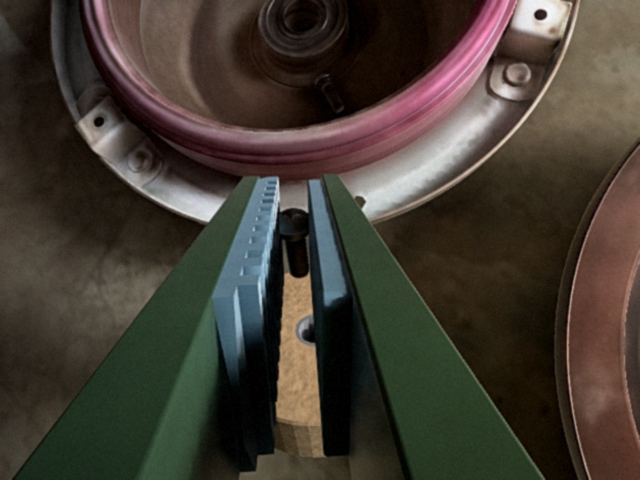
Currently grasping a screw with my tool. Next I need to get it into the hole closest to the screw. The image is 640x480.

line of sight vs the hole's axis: 40 degrees
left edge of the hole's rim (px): [298, 331]
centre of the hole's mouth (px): [315, 329]
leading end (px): [299, 272]
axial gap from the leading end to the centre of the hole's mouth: 11.0 mm
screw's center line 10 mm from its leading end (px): [294, 237]
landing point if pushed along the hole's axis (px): [304, 305]
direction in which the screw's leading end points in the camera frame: [0.08, 0.80, 0.60]
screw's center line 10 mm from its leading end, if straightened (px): [295, 237]
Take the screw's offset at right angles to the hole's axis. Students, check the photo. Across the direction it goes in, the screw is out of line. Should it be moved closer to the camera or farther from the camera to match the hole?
Closer
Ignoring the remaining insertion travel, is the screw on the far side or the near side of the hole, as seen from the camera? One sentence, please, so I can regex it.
It is on the far side.
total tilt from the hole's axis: 1 degree
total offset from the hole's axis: 8.2 mm
